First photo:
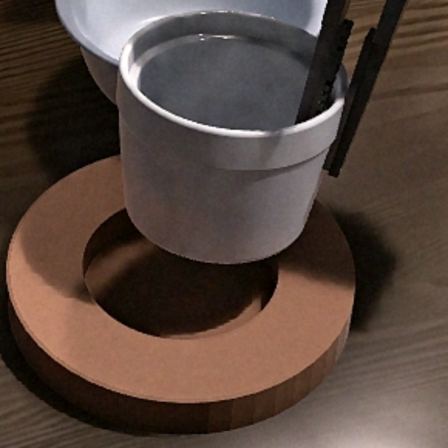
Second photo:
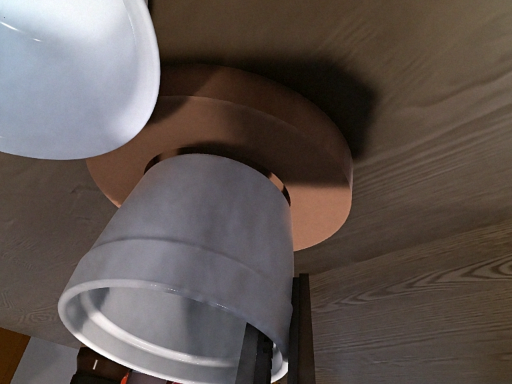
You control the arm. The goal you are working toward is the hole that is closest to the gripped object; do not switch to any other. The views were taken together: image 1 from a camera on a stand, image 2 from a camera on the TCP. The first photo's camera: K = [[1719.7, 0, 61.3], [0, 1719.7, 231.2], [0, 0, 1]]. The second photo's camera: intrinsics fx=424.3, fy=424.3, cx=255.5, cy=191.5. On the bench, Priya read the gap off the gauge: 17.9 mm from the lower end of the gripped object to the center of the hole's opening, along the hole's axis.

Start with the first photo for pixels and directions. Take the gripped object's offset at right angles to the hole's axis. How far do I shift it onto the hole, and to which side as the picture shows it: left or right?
12 mm to the left
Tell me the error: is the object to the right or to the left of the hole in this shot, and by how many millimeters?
To the right, 12 millimeters
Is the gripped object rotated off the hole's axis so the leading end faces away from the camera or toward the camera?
toward
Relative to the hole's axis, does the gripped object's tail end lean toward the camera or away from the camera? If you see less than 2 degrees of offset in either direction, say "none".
away
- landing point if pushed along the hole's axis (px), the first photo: [212, 241]
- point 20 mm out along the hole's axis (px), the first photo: [182, 229]
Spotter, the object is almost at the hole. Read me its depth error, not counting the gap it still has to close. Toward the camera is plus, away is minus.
-14 mm
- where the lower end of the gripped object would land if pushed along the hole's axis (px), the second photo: [224, 176]
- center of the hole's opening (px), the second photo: [216, 195]
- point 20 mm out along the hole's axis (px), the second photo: [208, 228]
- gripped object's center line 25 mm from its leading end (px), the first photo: [221, 158]
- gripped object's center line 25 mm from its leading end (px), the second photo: [202, 252]
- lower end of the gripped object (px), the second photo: [216, 207]
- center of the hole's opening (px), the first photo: [180, 265]
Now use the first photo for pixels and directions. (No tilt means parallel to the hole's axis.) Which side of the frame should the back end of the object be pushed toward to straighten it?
Left
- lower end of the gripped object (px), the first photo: [214, 210]
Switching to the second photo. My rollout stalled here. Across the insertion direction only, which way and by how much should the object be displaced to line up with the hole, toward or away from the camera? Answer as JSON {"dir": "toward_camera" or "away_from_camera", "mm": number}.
{"dir": "away_from_camera", "mm": 19}
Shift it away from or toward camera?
Away
